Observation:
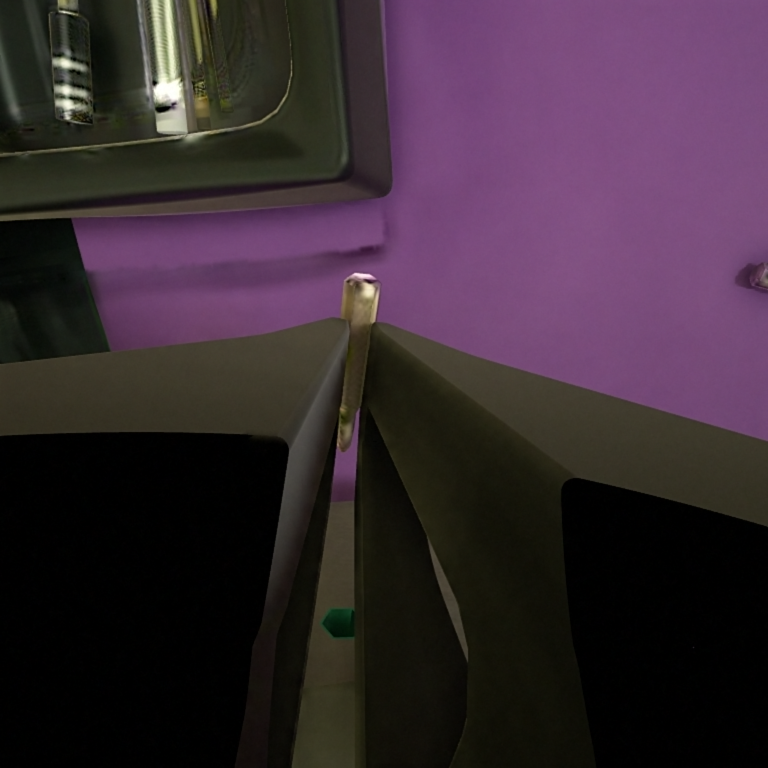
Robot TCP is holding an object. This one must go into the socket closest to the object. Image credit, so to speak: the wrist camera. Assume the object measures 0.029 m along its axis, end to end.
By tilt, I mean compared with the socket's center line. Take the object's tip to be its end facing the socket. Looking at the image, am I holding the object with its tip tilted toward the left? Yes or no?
Yes

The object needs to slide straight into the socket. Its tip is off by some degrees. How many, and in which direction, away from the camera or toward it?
13 degrees, away from the camera.

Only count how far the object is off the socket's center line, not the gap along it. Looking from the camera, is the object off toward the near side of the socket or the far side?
Near side

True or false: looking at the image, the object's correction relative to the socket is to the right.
True

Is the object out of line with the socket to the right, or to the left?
left

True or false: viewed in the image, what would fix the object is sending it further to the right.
True
